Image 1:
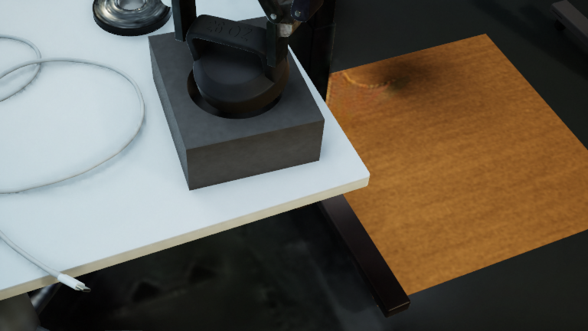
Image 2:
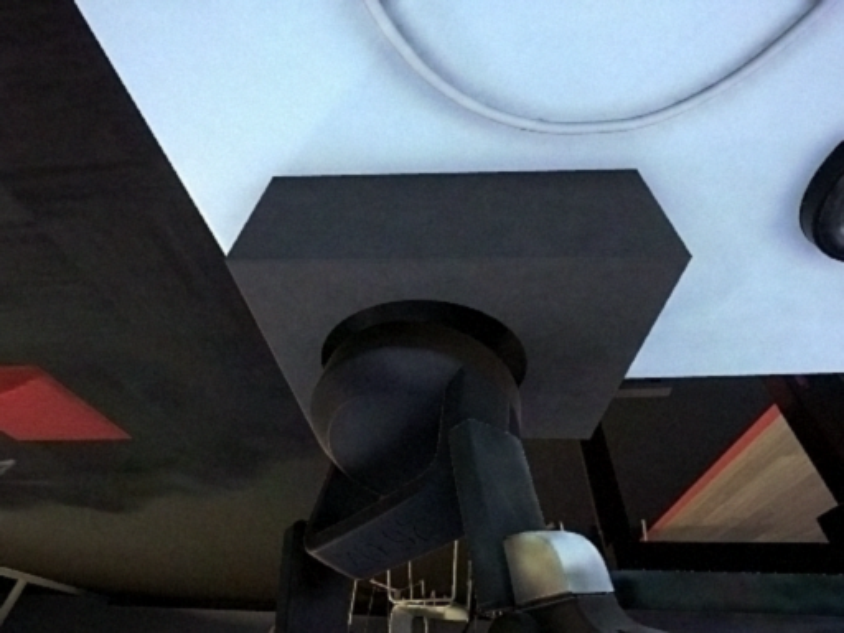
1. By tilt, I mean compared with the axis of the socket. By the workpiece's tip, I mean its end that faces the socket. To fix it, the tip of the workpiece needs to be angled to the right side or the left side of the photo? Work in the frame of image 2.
It needs to be angled to the left side.
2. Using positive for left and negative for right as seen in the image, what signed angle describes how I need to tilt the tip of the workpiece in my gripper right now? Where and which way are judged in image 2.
7°
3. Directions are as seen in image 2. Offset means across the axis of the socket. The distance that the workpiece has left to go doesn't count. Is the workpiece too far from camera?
Yes
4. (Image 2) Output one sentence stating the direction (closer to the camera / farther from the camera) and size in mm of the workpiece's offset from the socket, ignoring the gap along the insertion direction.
The workpiece is 6 mm farther from the camera.
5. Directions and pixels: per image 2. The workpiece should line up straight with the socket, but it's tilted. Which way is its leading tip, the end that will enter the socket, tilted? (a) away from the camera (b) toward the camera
a
